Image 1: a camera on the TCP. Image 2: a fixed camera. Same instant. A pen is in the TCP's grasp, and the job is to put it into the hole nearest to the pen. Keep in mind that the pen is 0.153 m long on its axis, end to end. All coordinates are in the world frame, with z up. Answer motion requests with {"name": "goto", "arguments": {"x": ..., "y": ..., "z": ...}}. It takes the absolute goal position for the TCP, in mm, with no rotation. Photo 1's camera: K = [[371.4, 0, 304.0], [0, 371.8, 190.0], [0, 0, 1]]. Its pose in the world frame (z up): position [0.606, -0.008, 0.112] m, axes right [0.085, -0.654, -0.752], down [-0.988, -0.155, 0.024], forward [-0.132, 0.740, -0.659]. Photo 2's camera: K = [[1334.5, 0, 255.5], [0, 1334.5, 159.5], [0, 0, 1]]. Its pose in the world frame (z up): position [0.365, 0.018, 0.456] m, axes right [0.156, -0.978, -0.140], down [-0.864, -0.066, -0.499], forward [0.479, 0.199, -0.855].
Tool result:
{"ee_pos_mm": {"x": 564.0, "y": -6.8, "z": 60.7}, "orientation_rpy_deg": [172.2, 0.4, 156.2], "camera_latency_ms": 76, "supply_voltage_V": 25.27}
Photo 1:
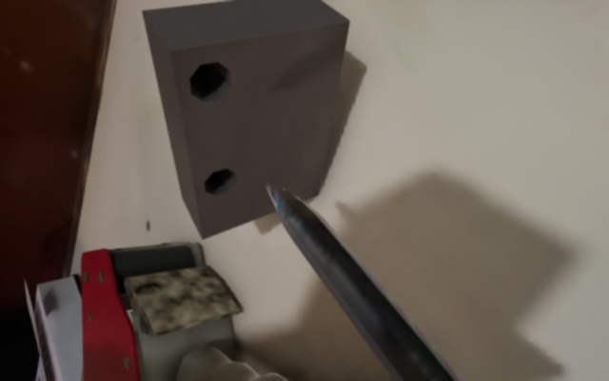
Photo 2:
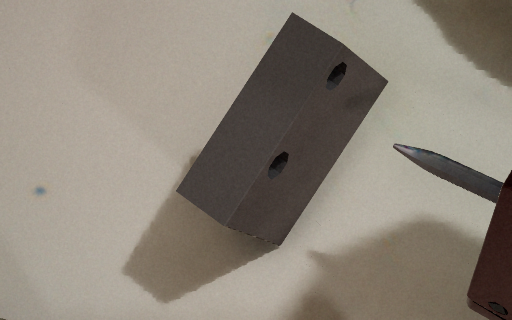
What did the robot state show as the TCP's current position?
{"x": 564.0, "y": -6.8, "z": 60.7}
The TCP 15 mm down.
{"name": "goto", "arguments": {"x": 564.0, "y": -6.8, "z": 45.7}}
